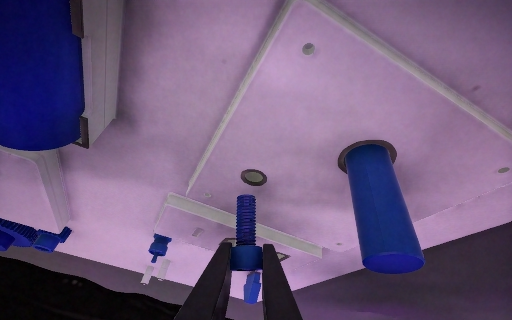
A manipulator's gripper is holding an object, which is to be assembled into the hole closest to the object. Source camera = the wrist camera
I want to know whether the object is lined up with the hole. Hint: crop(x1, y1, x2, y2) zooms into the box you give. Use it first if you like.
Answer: crop(160, 150, 290, 280)
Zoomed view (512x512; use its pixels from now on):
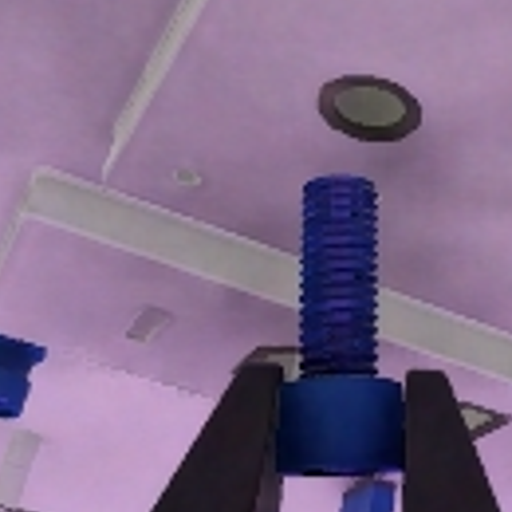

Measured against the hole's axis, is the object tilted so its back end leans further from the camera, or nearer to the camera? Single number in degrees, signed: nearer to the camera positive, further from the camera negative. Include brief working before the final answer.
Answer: If it were straight, the object would be seen about 57° from end-on
It's seen about 71° from end-on
Its back end leans 71 - 57 = 14° further from the camera, so its leading end points nearer to the camera
Final answer: -14

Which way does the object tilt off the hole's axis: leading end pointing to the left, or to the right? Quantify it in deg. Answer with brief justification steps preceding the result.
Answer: Leading end at [340, 187]
20 mm back along its center line: [342, 379]
If it were straight, that would be at [308, 363]
The difference has a component of 36.0 px to the right
At about 10.26 px/mm, that's 36.0 / 10.26 = 3.5 mm
Its back end leans asin(3.5 / 20) = 10° that way, so its leading end points to the left
Final answer: 10 deg left

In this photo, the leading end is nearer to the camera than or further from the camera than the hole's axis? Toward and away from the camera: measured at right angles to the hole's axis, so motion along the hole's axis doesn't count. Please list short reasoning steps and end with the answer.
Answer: Leading end at [340, 187], hole at [369, 109]
Gap along the axis ≈ 13.0 mm
Pushed straight in, it lands at [356, 95]
Its miss has a component of 12.3 px nearer to the camera
Scale that way ≈ 5.16 px/mm
Offset = 12.3 / 5.16 = 2.4 mm
Final answer: nearer

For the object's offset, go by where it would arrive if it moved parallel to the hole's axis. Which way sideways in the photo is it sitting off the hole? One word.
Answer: left

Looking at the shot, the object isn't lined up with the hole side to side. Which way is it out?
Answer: Left
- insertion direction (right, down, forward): [0.12, -0.74, 0.67]
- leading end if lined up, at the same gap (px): [354, 201]
